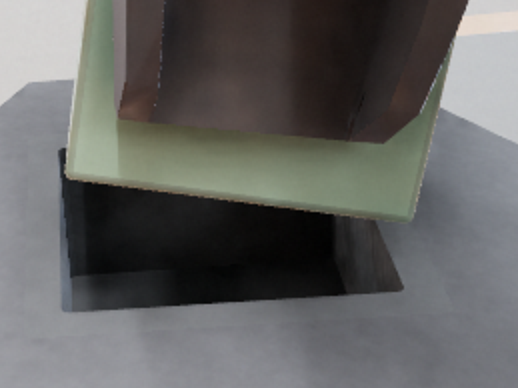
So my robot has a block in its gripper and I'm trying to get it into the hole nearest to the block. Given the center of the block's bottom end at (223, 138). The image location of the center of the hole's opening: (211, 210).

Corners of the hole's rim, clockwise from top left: (58, 147), (334, 126), (405, 291), (61, 313)
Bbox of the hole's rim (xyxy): [58, 126, 405, 313]
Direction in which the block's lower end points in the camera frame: [-0.09, 0.94, 0.34]
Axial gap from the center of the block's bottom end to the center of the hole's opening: 9.3 mm
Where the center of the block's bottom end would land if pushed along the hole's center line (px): (227, 221)
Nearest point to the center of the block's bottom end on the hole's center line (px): (207, 128)

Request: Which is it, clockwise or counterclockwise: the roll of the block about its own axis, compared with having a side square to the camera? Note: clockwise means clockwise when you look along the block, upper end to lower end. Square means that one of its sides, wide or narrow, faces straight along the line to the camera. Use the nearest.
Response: Counterclockwise

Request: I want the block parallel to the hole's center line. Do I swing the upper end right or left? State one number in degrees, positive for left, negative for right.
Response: 11

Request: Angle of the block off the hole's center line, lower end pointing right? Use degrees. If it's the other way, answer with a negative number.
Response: -11

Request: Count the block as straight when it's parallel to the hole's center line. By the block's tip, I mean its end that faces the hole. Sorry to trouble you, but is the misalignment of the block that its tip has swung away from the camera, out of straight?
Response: No

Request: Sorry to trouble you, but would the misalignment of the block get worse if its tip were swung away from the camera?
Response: No

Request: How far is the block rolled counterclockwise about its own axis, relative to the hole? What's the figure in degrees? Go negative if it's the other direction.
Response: -3

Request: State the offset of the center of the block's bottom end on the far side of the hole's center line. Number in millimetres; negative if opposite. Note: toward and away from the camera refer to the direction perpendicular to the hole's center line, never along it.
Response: -2.0

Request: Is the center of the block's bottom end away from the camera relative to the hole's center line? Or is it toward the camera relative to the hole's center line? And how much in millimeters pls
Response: Toward, 2.0 mm
